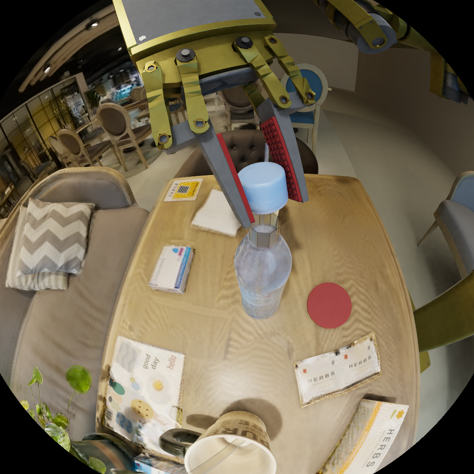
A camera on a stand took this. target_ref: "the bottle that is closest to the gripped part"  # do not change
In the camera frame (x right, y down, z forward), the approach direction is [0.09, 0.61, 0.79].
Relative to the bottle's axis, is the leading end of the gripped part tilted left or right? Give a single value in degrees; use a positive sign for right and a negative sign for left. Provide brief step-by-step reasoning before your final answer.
Leading end at [265, 199]
20 mm back along its center line: [260, 175]
If it were straight, that would be at [265, 176]
The difference has a component of 5.1 px left
At about 1.6 px/mm, that's 5.1 / 1.6 = 3.2 mm
Its upper end leans asin(3.2 / 20) = 9° that way, so its leading end points right
Answer: 9
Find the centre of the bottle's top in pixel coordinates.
[264, 221]
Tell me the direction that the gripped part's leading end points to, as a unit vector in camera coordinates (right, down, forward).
[0.24, 0.65, 0.72]
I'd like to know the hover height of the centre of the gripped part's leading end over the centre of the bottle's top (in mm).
22.6
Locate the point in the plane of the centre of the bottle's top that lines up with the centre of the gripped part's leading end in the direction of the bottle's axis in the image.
[264, 221]
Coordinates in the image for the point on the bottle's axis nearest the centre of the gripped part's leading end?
[264, 199]
